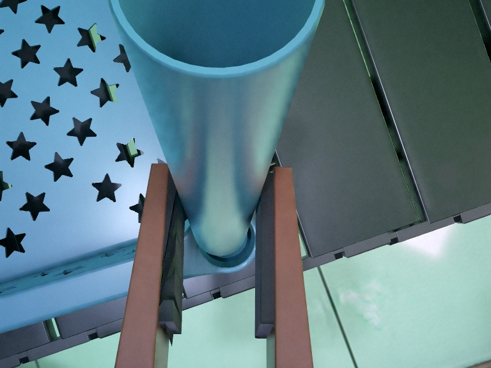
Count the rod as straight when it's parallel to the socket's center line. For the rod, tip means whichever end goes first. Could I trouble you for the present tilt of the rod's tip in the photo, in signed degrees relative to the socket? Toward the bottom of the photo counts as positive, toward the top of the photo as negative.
+14°

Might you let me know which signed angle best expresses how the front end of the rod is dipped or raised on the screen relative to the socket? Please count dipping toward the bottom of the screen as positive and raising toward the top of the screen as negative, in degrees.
+14°

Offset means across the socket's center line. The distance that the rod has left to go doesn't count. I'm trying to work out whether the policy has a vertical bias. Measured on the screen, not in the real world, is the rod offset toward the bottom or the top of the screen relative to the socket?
Top

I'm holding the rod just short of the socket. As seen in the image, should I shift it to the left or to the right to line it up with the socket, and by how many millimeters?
To the right, 2.1 mm

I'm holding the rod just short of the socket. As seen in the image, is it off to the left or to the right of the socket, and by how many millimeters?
To the left, 2.1 mm
